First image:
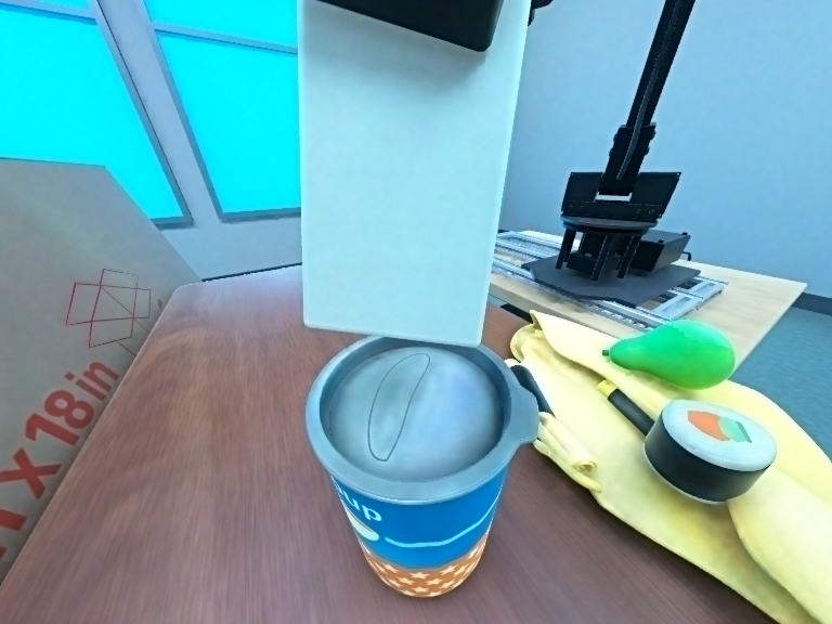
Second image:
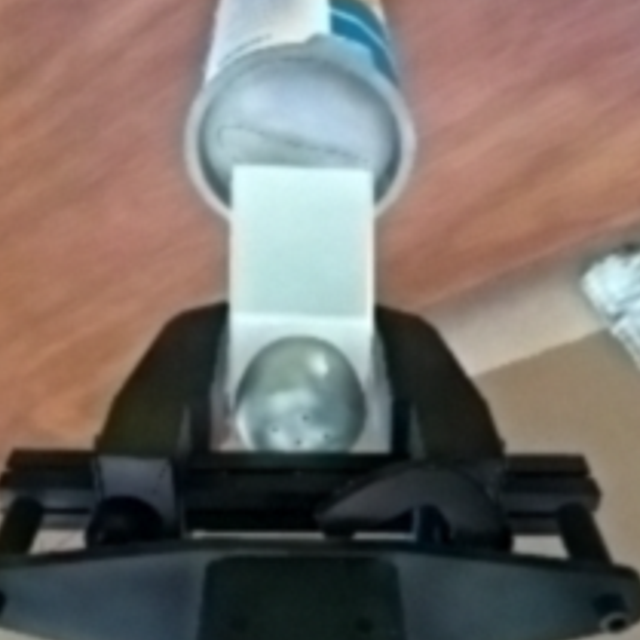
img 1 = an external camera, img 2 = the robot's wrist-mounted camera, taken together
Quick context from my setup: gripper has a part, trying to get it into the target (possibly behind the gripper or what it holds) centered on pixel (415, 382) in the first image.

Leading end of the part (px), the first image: [401, 301]
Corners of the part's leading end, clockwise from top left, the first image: [352, 270], [464, 283], [480, 351], [301, 329]
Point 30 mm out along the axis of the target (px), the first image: [412, 298]
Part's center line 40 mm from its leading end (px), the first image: [415, 109]
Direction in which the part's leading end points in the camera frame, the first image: [-0.09, 0.86, 0.49]
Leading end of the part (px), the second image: [299, 227]
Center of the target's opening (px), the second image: [299, 155]
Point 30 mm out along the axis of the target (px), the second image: [298, 220]
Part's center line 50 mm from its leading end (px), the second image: [299, 355]
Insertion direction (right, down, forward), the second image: [0.01, -0.70, 0.72]
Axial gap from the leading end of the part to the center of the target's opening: 29.3 mm
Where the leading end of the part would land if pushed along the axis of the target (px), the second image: [300, 163]
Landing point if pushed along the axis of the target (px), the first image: [405, 383]

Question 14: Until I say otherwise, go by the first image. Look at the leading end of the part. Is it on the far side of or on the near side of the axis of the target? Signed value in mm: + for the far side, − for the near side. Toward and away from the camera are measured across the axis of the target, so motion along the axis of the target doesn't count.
-0.1

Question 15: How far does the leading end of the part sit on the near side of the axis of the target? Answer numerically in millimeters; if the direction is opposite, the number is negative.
+0.1

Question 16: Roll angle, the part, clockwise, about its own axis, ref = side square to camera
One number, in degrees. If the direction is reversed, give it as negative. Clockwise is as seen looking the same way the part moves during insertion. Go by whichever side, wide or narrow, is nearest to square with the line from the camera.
+5

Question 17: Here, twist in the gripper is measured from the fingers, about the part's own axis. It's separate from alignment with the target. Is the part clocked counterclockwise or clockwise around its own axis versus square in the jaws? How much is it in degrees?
Clockwise, 2°

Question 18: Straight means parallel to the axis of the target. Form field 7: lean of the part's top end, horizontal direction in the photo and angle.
Right, 7°

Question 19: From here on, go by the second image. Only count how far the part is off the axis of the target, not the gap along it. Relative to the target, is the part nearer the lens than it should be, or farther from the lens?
Farther
